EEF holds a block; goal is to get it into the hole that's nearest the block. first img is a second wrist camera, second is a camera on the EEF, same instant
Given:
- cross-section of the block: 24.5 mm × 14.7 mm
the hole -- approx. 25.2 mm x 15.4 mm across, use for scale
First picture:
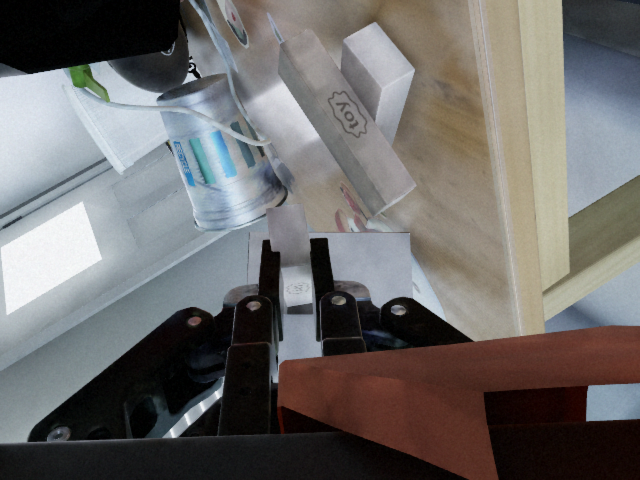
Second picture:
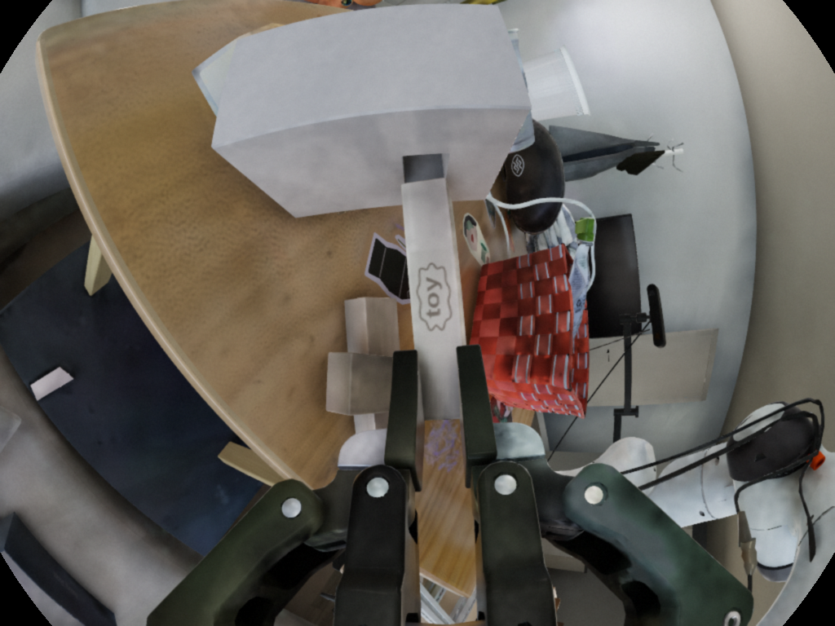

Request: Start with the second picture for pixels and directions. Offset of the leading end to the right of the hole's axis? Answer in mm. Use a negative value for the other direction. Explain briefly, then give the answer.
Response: Leading end at (428, 193), hole at (425, 171)
Gap along the axis ≈ 7.2 mm
Pushed straight in, it lands at (426, 175)
Its miss has a component of 1.2 px to the right
Scale that way ≈ 2.84 px/mm
Offset = 1.2 / 2.84 = 0.4 mm
Final answer: 0.4

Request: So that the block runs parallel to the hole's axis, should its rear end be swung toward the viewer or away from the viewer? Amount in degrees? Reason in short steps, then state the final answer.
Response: If it were straight, the block would be seen about 68° from end-on
It's seen about 68° from end-on
Its rear end leans 68 - 68 = 0°
Final answer: 0°

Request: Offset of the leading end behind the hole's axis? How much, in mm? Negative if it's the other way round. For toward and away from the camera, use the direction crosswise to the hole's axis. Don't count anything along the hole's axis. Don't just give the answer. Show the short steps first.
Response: The second picture: leading end at (428, 193), hole at (425, 171)
The first picture: leading end at (297, 281), hole at (298, 290)
Let g be the gap along the axis, d the offset away from the second picture's camera, and s the offset to the right in the second picture
s ≈ 0.4 mm
In the second picture it looks 7.8 mm out along the axis: 0.9 g + 0.44 d = 7.8
In the first picture it looks 4.6 mm out along the axis: 0.21 g + 0.97 d + 0.11 s = 4.6
Solving: g = 7.1 mm, d = 3.2 mm
Final answer: 3.2

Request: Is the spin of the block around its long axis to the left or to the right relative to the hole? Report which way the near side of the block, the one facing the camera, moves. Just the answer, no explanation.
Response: left

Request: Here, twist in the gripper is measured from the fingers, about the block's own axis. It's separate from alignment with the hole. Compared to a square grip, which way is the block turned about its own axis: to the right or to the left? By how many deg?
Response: 6° left

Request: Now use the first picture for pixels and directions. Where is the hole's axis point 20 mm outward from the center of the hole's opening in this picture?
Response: (297, 281)

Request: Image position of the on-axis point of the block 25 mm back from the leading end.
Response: (295, 268)

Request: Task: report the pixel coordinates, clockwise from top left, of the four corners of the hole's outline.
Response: (284, 266), (313, 266), (313, 314), (283, 314)

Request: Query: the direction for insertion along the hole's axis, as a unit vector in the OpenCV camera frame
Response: [-0.01, 0.30, 0.95]

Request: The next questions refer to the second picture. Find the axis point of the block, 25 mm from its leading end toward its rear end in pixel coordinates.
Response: (435, 262)

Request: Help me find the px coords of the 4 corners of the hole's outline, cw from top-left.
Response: (400, 156), (449, 153), (445, 184), (405, 187)

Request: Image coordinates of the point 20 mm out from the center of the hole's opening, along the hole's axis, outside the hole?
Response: (430, 225)

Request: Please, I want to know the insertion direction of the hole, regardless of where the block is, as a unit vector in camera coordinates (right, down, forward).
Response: [-0.08, -1.00, 0.03]

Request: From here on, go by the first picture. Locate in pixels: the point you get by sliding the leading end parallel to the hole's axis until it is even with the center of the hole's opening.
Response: (297, 284)

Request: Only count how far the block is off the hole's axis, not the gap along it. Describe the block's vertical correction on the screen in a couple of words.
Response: Move it down
